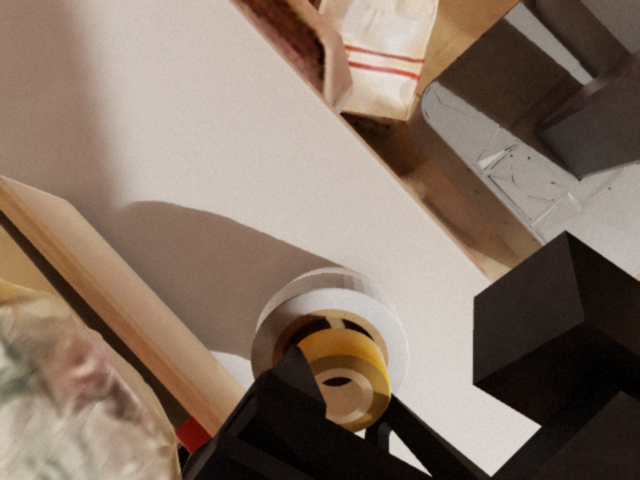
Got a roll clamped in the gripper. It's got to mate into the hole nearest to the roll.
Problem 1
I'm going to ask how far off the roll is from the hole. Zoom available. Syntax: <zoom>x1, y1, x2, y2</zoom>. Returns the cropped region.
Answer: <zoom>210, 240, 420, 450</zoom>
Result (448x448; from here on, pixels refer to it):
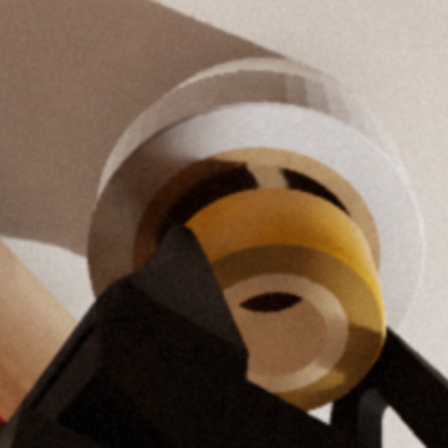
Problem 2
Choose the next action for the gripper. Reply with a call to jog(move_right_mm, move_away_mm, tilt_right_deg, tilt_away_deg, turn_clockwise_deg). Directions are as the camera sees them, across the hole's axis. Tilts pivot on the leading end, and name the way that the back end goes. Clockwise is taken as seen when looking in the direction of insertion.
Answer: jog(-2.2, 0.0, -1, -5, 0)
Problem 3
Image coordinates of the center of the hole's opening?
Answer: (256, 260)
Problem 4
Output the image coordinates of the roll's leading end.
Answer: (268, 273)
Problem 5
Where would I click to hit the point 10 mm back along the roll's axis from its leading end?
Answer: (271, 305)
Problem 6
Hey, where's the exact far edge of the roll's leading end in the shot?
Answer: (273, 355)
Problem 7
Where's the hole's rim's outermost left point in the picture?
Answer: (152, 267)
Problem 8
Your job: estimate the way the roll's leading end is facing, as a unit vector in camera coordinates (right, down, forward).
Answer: [-0.04, -0.39, 0.92]
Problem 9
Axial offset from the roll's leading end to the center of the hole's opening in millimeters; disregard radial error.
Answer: 5 mm
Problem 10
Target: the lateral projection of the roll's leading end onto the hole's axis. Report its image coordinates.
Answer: (257, 274)
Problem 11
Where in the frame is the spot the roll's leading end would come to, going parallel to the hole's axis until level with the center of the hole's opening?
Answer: (266, 259)
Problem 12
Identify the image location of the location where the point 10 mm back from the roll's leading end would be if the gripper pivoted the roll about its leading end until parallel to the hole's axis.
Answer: (270, 301)
